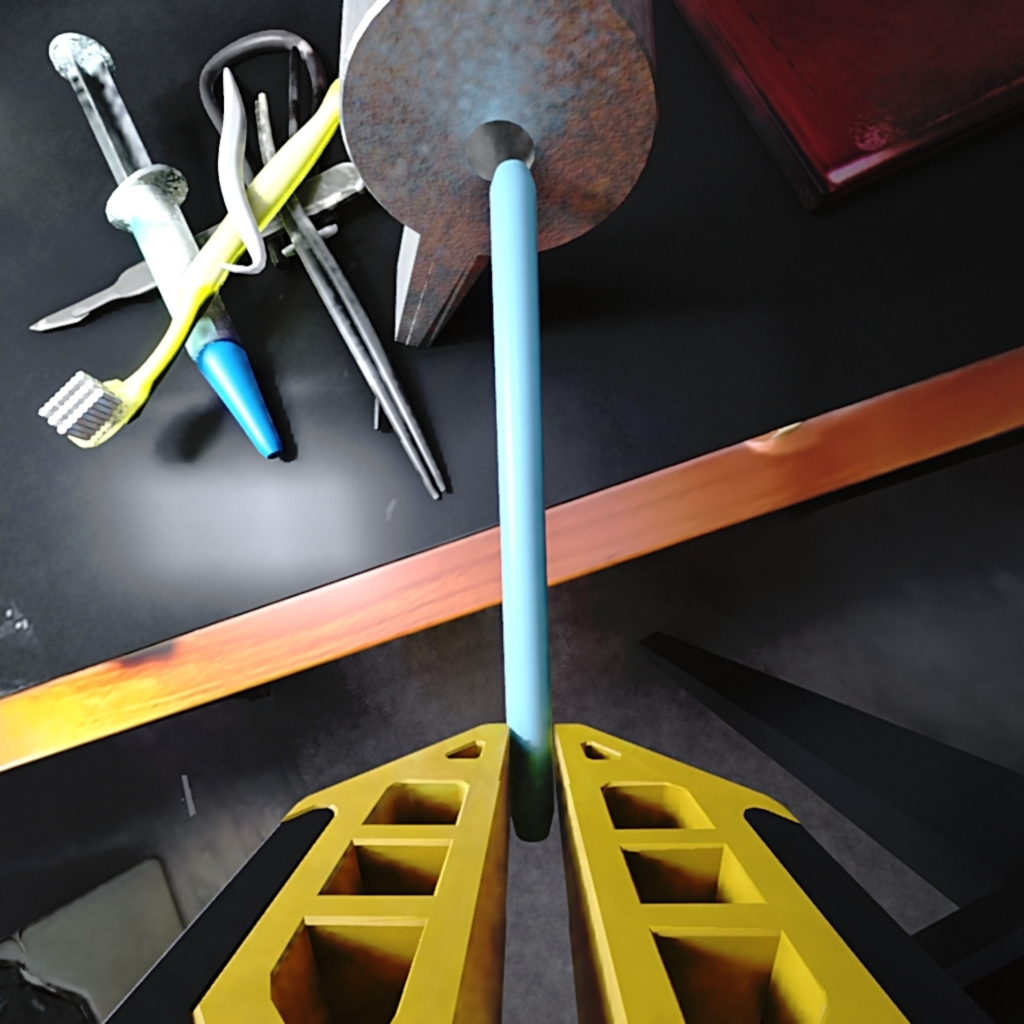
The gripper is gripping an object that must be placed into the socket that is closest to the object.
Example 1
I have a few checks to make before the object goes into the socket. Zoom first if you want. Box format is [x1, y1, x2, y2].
[400, 70, 710, 380]
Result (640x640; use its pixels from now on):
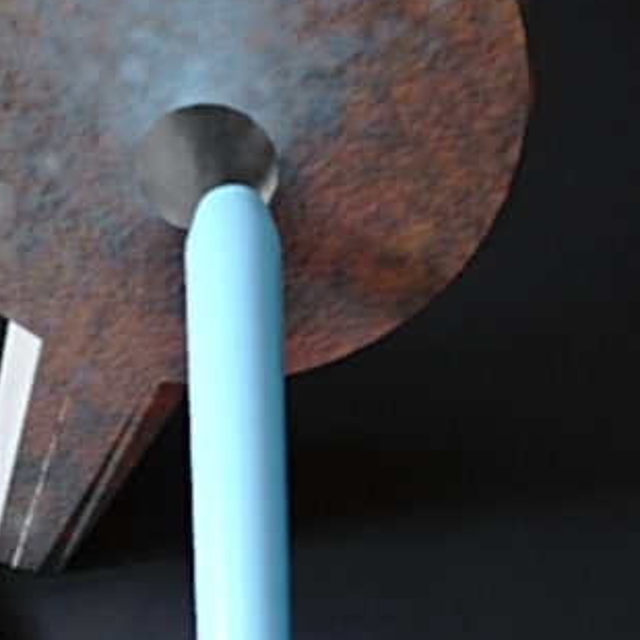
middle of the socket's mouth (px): (206, 171)
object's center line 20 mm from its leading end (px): (238, 410)
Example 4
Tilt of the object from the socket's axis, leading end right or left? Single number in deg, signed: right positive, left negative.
-1
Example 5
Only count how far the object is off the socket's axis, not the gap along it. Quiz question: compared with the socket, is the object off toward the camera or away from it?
Away from it
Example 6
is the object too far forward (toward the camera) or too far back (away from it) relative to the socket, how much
too far back, 3.1 mm
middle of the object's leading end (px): (232, 215)
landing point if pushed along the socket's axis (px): (232, 200)
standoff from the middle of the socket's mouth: 1.6 mm
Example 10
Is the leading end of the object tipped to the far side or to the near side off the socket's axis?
near side
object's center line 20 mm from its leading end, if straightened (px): (234, 401)
